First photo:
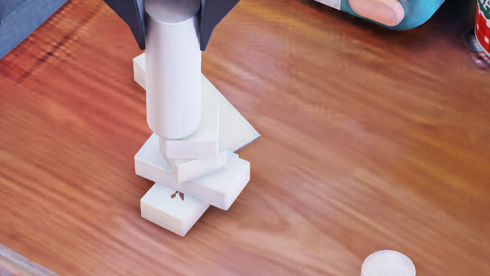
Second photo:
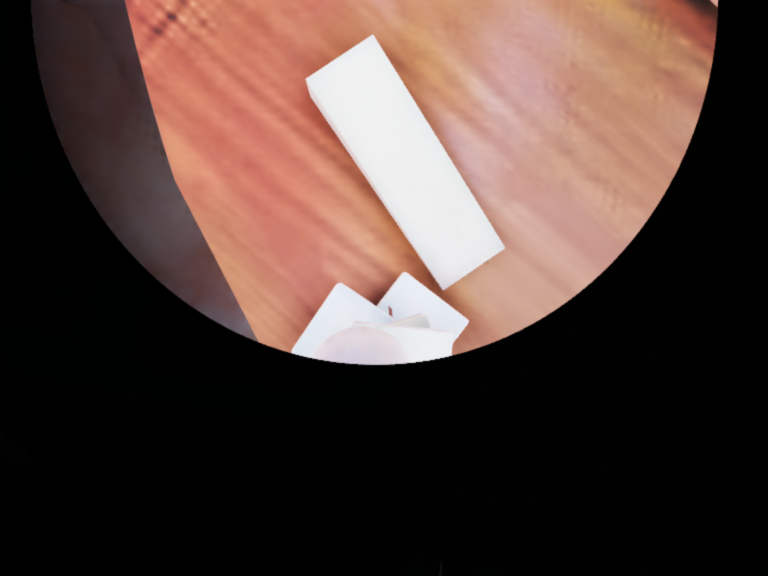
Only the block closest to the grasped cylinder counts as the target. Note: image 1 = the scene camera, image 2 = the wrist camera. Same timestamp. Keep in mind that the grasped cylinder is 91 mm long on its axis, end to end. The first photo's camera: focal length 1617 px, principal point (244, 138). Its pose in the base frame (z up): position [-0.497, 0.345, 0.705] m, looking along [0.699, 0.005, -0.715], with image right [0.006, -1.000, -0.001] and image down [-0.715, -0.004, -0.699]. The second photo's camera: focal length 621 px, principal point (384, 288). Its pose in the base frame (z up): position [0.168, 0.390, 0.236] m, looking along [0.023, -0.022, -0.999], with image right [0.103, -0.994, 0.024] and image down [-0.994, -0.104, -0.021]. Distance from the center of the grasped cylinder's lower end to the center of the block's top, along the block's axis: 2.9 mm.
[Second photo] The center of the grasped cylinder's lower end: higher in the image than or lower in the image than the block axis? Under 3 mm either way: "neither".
neither
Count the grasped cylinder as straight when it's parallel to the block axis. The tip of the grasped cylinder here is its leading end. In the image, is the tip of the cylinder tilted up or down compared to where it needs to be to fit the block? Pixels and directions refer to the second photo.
up
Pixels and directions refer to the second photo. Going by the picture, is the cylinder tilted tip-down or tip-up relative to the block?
tip-up
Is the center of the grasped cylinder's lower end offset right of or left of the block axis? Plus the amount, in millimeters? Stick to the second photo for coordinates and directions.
Left, 10.2 mm
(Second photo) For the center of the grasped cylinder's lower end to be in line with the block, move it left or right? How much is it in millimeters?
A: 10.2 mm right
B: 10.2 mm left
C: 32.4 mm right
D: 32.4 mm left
A
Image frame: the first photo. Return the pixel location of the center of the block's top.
(192, 122)
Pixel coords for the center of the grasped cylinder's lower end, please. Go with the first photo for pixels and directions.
(173, 119)
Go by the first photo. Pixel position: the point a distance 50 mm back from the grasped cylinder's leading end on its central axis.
(171, 57)
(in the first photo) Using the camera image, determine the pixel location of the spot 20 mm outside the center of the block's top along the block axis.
(191, 96)
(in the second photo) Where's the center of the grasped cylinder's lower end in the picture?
(361, 379)
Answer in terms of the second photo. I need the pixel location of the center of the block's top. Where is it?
(397, 379)
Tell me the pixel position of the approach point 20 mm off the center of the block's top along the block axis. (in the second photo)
(401, 389)
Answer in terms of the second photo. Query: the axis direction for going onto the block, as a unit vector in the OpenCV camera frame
[-0.02, 0.02, 1.00]
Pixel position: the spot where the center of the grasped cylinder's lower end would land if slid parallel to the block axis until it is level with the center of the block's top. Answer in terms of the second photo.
(361, 378)
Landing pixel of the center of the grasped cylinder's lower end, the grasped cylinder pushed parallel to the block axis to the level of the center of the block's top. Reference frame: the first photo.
(174, 123)
